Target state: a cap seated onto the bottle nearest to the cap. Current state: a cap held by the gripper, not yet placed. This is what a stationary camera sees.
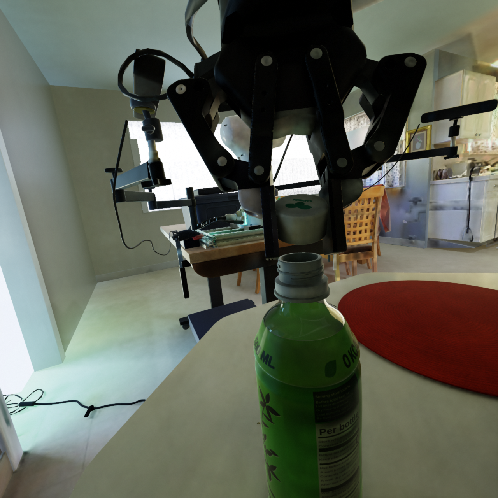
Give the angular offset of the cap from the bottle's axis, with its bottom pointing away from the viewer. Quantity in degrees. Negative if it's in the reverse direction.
+22

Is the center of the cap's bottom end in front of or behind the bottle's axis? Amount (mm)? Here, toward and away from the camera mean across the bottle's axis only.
Hard to tell from this view: probably between 8.0 mm in front and 2.0 mm behind. I'd look again from closer, or from another side.
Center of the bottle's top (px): [299, 257]
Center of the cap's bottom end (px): [299, 231]
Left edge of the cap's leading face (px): [273, 232]
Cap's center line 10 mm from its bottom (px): [299, 215]
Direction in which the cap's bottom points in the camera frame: [0.11, 0.83, 0.55]
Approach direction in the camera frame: [0.10, 0.97, 0.21]
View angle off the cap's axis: 60 degrees
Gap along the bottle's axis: 15.0 mm
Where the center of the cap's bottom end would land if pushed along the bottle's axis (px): [301, 257]
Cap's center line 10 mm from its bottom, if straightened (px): [298, 214]
